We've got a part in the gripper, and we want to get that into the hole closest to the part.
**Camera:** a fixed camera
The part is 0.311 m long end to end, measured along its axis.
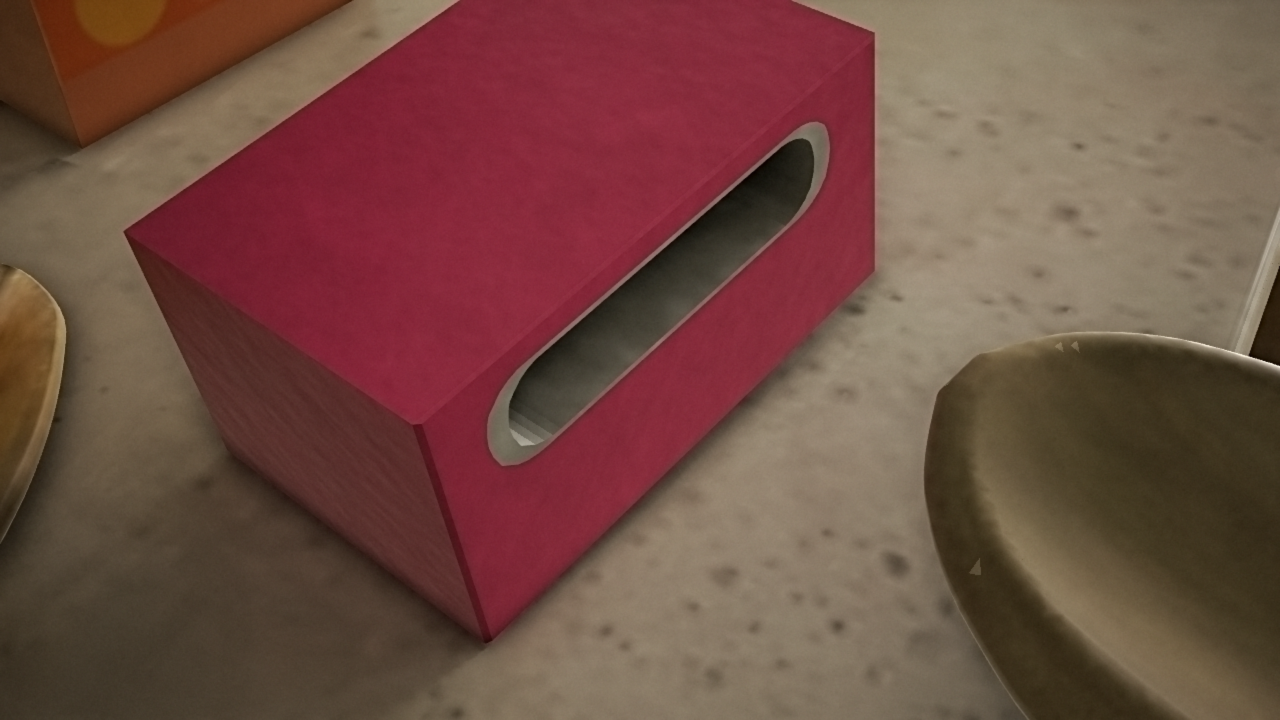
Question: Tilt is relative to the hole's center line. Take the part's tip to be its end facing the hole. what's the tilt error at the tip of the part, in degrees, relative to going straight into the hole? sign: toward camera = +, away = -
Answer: +8°
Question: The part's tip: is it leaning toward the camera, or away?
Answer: toward
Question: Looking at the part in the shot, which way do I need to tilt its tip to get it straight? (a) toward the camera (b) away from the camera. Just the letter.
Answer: b
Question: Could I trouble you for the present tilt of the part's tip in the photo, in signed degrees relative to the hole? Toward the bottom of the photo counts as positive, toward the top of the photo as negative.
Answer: -9°
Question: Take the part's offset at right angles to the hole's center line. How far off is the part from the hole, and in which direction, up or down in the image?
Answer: 5.3 mm up
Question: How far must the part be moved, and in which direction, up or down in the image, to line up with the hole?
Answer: 5.3 mm down
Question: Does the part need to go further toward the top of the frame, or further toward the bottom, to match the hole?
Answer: Further toward the bottom
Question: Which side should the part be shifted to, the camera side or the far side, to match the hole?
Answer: The camera side, 9.2 mm.
